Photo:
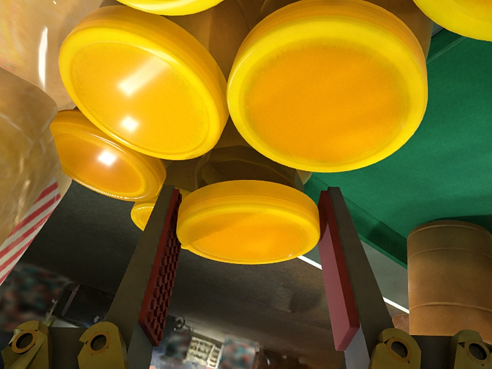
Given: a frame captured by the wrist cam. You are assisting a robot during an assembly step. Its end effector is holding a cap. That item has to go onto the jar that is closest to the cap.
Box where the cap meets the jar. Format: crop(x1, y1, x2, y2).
crop(130, 100, 390, 360)
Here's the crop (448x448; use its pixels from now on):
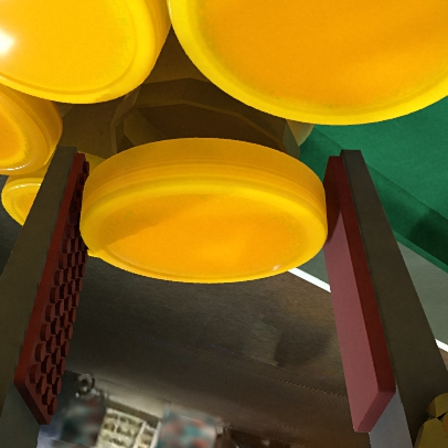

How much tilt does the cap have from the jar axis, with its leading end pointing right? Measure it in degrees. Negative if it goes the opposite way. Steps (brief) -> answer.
Leading end at (203, 204)
10 mm back along its center line: (203, 242)
If it were straight, that would be at (194, 241)
The difference has a component of 8.8 px right
At about 4.22 px/mm, that's 8.8 / 4.22 = 2.1 mm
Its rear end leans asin(2.1 / 10) = 12° that way, so its leading end points left
Final answer: -12

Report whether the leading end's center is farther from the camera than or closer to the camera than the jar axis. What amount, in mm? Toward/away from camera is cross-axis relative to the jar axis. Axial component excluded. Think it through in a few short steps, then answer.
Leading end at (203, 204), jar at (200, 162)
Gap along the axis ≈ 15.6 mm
Pushed straight on, it lands at (217, 153)
Its miss has a component of 13.0 px closer to the camera
Scale that way ≈ 1.95 px/mm
Offset = 13.0 / 1.95 = 6.7 mm
Final answer: closer, 6.7 mm
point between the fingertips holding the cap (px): (207, 173)
